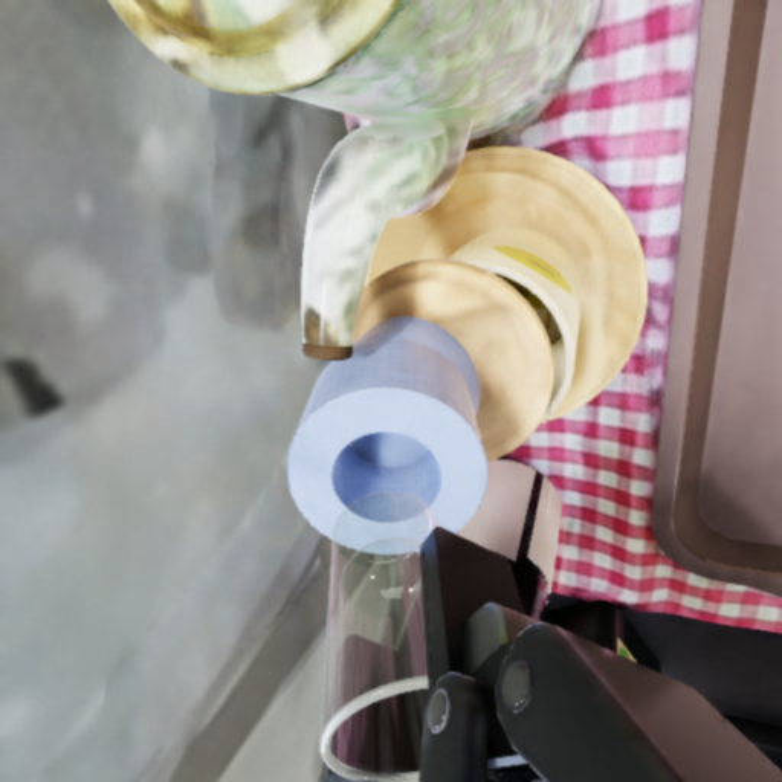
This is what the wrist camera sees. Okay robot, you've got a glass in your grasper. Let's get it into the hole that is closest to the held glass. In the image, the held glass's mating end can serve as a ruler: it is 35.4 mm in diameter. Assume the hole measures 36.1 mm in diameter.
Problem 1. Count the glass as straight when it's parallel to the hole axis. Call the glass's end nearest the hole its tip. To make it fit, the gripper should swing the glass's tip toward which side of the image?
Right

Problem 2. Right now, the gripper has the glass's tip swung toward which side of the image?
Left

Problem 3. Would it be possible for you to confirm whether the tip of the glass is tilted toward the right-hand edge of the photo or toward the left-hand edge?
It is tilted toward the left-hand edge.

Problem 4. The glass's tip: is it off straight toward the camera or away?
Toward, by 5°.

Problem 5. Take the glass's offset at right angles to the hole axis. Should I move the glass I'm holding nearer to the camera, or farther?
I should move it nearer.
